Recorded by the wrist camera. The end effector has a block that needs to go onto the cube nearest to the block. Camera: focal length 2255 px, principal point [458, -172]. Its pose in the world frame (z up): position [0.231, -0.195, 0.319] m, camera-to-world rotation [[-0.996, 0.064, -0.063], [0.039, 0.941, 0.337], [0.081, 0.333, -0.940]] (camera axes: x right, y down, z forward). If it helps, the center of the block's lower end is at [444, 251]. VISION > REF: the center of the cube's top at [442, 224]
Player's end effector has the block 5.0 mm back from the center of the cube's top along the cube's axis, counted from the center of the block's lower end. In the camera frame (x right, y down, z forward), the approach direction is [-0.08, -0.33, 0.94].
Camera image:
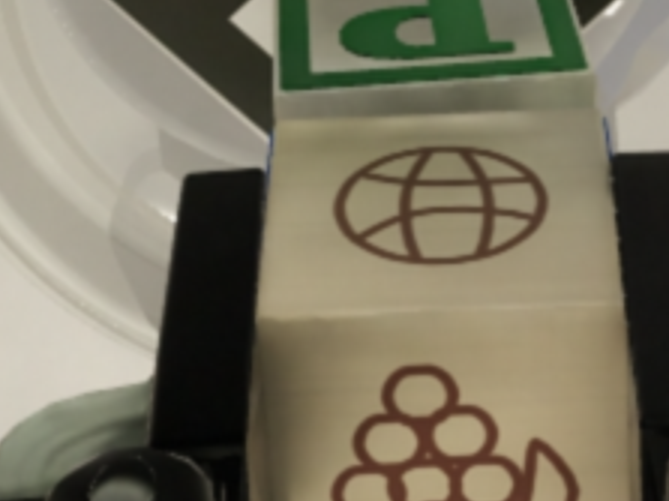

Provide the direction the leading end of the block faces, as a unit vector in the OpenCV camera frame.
[-0.02, -0.40, 0.92]

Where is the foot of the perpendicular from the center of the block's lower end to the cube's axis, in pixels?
[446, 251]

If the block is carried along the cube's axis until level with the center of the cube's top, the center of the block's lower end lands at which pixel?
[440, 224]

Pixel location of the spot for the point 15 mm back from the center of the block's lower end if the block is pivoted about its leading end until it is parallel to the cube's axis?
[457, 341]

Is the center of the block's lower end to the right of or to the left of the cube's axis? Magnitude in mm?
0.2 mm left

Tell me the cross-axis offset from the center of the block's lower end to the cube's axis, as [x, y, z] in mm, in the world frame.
[-0.2, 0.0, 0.0]

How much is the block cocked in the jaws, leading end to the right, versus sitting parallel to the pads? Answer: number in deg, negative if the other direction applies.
0

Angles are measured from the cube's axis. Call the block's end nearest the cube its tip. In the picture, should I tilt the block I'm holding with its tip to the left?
Yes

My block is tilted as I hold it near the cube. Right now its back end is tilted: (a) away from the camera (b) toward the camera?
a

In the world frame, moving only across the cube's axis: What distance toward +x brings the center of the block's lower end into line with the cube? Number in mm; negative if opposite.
-0.2

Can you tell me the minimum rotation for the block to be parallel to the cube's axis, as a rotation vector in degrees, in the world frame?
[4, -4, 0]
